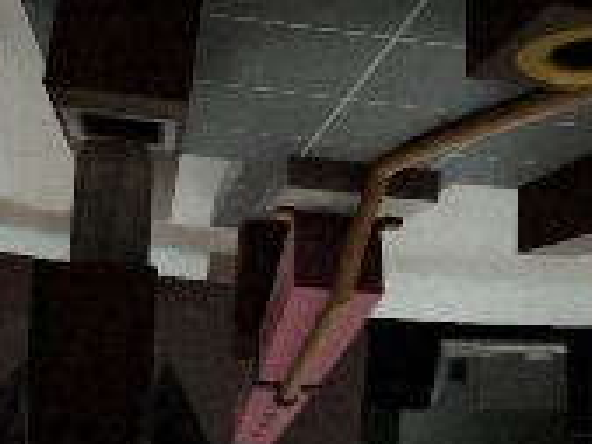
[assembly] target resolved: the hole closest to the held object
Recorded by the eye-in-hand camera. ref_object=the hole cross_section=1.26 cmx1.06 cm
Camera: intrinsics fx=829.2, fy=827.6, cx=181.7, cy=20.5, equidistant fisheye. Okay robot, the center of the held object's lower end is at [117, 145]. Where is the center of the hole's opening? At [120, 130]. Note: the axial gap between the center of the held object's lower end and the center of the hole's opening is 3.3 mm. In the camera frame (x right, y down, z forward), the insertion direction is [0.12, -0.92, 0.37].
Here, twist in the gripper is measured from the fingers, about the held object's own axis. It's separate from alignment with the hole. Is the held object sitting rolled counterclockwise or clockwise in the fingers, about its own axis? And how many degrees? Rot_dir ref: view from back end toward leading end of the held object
clockwise, 2 degrees
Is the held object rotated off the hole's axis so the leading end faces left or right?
left
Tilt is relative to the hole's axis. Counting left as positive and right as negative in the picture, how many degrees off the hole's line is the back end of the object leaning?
-5°
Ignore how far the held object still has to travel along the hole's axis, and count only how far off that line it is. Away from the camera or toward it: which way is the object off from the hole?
toward
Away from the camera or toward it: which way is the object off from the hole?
toward
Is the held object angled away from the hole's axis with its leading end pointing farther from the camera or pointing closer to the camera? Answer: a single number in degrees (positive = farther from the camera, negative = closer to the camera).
-3
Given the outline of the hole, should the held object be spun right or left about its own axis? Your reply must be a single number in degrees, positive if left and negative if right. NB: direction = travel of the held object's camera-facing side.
0
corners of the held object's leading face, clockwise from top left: [82, 137], [148, 140], [148, 153], [88, 150]
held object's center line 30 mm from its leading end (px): [106, 369]
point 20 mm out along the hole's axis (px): [99, 271]
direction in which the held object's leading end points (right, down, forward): [0.04, -0.95, 0.32]
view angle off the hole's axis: 76 degrees
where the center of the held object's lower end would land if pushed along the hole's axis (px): [120, 122]
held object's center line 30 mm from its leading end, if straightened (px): [85, 368]
